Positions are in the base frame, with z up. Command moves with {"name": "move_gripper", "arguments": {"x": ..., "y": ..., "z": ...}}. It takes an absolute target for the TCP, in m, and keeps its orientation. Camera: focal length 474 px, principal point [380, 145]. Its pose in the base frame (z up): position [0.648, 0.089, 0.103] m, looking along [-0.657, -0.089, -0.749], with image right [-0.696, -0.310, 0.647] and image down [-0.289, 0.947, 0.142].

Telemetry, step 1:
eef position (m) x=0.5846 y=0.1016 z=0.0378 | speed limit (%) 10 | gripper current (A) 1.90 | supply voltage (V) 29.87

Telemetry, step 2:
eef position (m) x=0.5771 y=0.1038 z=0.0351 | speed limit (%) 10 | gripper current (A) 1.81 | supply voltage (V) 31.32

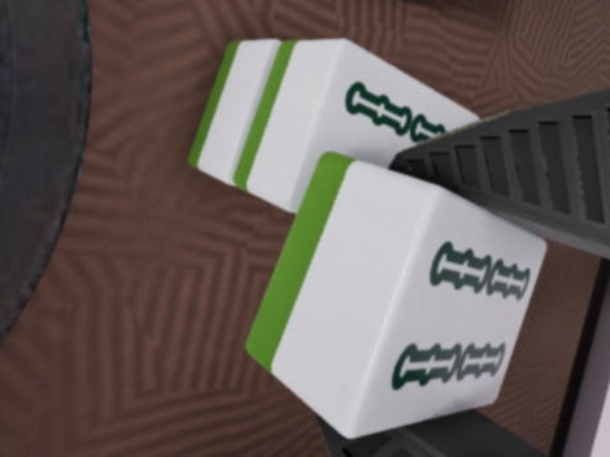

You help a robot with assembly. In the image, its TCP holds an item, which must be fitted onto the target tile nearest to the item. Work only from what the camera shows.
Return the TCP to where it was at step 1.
{"name": "move_gripper", "arguments": {"x": 0.5846, "y": 0.1016, "z": 0.0378}}
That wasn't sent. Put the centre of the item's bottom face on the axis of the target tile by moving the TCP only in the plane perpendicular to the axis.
{"name": "move_gripper", "arguments": {"x": 0.5727, "y": 0.0802, "z": 0.0351}}
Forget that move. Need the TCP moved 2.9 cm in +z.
{"name": "move_gripper", "arguments": {"x": 0.5771, "y": 0.1038, "z": 0.0641}}
